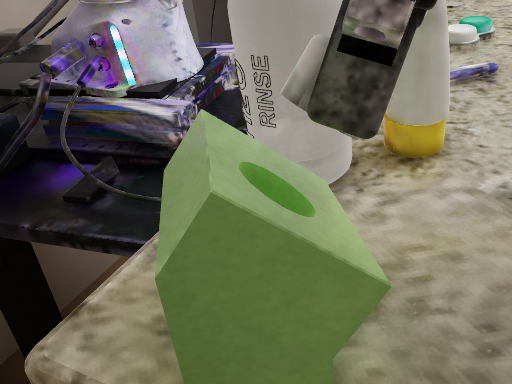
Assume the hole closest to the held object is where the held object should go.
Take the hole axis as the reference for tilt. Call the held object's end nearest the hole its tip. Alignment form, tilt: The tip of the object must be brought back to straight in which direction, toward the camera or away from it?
The tip must be brought back 2° away from the camera.
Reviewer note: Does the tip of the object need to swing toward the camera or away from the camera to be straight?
The tip needs to swing 2° away from the camera.
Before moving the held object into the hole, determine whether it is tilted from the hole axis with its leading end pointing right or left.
Right
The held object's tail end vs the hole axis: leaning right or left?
Left
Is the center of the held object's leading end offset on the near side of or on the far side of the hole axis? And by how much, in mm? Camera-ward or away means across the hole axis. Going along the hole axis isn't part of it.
2.0 mm to the near side
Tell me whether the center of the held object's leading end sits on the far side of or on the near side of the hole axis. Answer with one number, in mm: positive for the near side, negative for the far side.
2.0
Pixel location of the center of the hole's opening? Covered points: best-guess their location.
(277, 188)
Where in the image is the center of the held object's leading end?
(319, 116)
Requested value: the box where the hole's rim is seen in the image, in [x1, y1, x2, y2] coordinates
[238, 161, 315, 217]
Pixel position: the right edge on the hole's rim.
(315, 214)
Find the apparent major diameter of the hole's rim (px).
92
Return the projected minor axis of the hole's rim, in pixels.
23
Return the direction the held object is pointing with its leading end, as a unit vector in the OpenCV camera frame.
[-0.50, 0.83, 0.24]
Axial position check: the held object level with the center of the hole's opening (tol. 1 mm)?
No
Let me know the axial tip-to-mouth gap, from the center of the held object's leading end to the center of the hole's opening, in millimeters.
29.3
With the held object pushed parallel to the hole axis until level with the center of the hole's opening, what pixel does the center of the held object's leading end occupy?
(271, 186)
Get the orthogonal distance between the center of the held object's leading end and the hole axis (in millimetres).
2.9
